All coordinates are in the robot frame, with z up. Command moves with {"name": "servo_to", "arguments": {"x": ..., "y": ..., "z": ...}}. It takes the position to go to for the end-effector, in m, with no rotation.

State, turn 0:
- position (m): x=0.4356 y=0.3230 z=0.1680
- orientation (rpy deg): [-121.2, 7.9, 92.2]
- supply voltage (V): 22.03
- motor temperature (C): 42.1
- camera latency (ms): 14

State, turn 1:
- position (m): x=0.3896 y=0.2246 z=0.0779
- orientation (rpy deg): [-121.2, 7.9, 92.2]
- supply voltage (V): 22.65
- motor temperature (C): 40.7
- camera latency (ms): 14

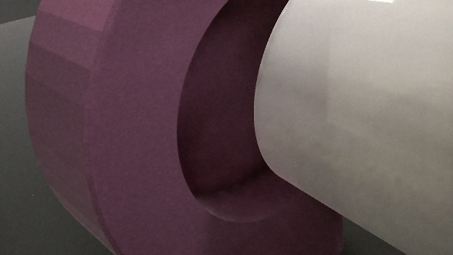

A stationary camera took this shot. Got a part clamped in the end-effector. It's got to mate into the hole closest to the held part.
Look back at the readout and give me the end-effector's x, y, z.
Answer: x=0.3896 y=0.2246 z=0.0779
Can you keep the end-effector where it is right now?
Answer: {"name": "servo_to", "arguments": {"x": 0.3896, "y": 0.2246, "z": 0.0779}}
